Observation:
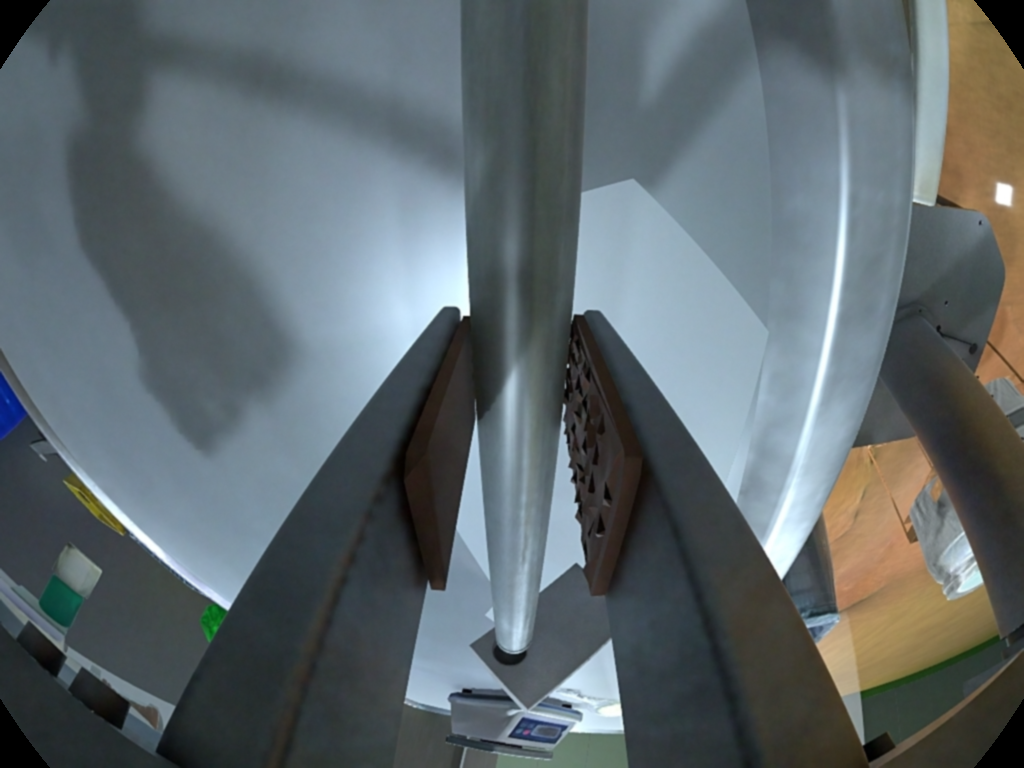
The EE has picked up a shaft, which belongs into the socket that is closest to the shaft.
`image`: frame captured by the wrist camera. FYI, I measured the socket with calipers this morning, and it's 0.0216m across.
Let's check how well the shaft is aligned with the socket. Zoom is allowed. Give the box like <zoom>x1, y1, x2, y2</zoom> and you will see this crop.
<zoom>440, 600, 560, 720</zoom>
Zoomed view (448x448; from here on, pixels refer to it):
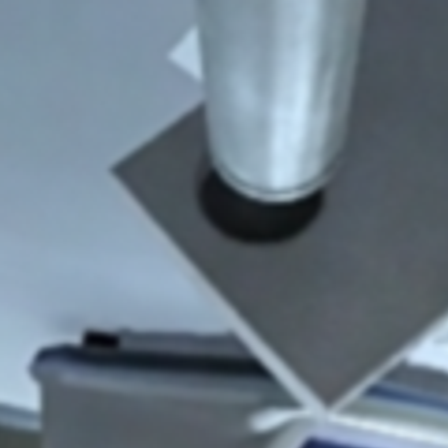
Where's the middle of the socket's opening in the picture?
(260, 183)
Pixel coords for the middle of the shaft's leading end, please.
(276, 141)
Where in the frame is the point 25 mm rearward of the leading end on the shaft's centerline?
(277, 88)
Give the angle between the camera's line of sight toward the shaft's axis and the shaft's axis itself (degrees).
17
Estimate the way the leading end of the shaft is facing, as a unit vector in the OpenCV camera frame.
[0.00, 0.79, 0.61]
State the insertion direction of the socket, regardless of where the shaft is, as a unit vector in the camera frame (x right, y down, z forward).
[-0.01, 0.77, 0.63]
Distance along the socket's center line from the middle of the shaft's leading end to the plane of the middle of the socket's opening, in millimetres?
Unclear from nearly end-on: about 25 to 53 mm. A side view would settle it.
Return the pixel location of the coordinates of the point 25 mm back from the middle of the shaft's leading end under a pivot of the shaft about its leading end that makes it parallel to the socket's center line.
(278, 93)
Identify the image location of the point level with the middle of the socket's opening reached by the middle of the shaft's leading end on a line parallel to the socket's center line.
(274, 194)
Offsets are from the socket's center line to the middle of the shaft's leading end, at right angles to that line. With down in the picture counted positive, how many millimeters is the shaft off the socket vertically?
1.9 mm
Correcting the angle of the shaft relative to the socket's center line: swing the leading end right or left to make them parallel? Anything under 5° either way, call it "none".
none
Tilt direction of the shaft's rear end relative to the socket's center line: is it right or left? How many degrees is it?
0°
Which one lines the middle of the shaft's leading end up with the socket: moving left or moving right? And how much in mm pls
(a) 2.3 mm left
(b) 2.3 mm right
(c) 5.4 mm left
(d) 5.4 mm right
a
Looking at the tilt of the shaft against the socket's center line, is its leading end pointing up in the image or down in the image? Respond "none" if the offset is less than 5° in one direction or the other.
none
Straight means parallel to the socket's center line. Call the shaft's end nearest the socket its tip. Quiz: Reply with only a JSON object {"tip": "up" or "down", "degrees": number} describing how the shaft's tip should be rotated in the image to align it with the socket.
{"tip": "up", "degrees": 2}
